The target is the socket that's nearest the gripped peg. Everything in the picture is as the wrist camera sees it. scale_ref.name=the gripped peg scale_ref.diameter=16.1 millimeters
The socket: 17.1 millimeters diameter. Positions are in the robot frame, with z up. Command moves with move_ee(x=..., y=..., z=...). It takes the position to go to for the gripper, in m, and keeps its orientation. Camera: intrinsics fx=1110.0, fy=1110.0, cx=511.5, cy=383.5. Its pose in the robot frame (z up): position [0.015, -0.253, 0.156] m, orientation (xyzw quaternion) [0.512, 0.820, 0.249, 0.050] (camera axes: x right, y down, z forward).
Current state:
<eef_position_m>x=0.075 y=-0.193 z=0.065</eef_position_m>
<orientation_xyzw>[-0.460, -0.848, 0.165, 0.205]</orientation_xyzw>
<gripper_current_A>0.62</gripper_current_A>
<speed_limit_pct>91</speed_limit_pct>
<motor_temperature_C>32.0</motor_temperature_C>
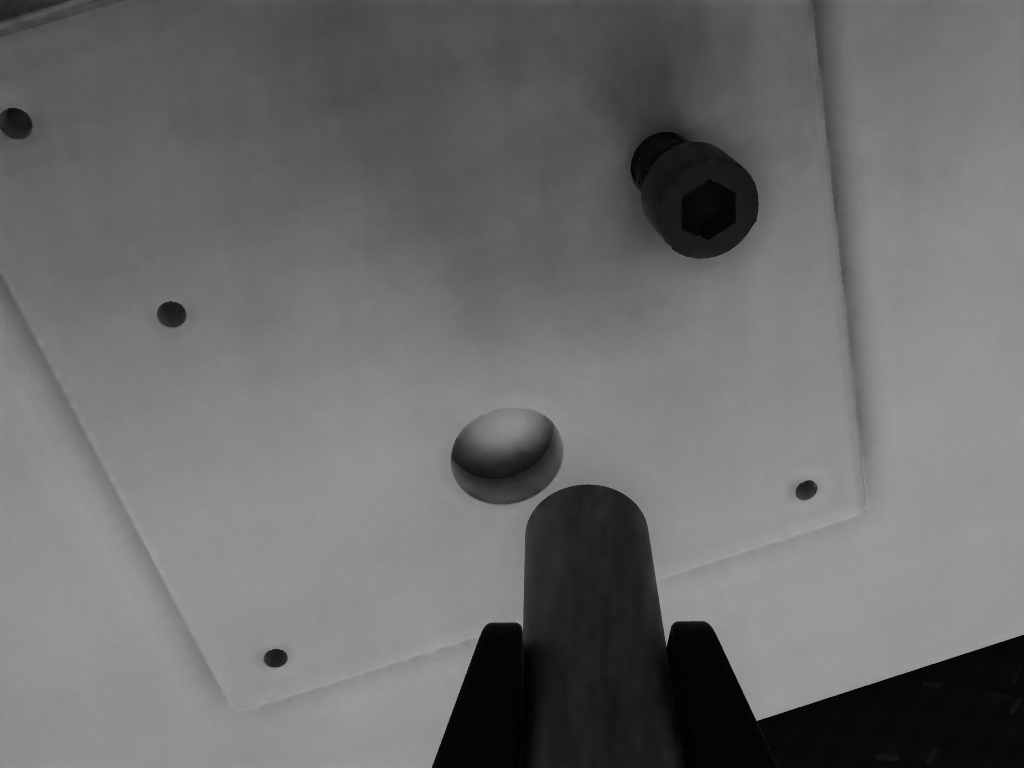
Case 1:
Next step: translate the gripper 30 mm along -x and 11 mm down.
move_ee(x=0.045, y=-0.193, z=0.054)
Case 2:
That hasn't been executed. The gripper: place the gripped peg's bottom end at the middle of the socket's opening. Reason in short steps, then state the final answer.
Now at x=0.075 y=-0.193 z=0.065
Move by x=0.006 y=-0.004 z=-0.026
x: 0.075 + 0.006 = 0.081
y: -0.193 - 0.004 = -0.197
z: 0.065 - 0.026 = 0.039
So: move_ee(x=0.081, y=-0.197, z=0.039)
